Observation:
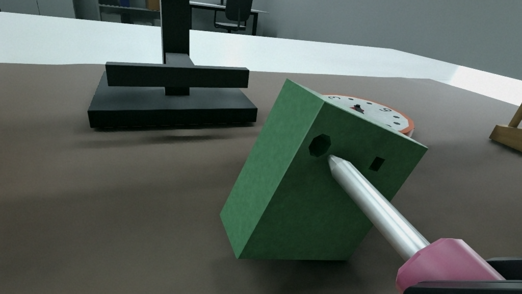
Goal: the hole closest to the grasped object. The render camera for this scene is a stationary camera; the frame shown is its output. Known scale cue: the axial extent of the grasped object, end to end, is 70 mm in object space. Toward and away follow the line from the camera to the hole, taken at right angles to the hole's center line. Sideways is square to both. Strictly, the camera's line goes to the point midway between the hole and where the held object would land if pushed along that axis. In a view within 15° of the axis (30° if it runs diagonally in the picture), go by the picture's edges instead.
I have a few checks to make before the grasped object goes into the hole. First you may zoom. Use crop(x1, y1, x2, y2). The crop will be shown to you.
crop(300, 130, 400, 230)
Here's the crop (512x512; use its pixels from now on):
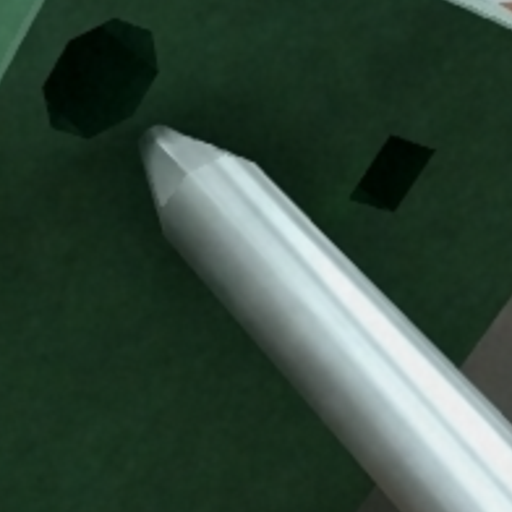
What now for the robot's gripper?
Swing the grasped object's back end 5.4 degrees toward the top of the picture and 4.2 degrees to the near side, pivoting on its leading end. Move the grasped object 1 mm toward the top of the picture and 6 mm to the near side. Then slide it straight in.
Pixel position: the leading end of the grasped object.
(150, 136)
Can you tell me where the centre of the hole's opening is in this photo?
(101, 79)
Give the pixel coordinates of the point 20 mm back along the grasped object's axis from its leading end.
(335, 337)
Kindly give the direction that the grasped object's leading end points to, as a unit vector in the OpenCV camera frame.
[-0.37, -0.57, 0.73]
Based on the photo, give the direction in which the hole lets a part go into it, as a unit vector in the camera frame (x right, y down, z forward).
[-0.38, -0.47, 0.80]
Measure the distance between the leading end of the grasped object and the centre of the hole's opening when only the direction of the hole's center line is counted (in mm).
1
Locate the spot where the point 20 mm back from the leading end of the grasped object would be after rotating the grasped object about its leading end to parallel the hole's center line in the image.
(348, 306)
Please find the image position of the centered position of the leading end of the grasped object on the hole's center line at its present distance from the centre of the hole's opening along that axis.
(111, 88)
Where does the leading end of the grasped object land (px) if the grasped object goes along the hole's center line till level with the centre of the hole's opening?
(141, 128)
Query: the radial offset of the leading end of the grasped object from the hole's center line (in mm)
6
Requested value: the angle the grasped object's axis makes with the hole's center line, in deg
6.8
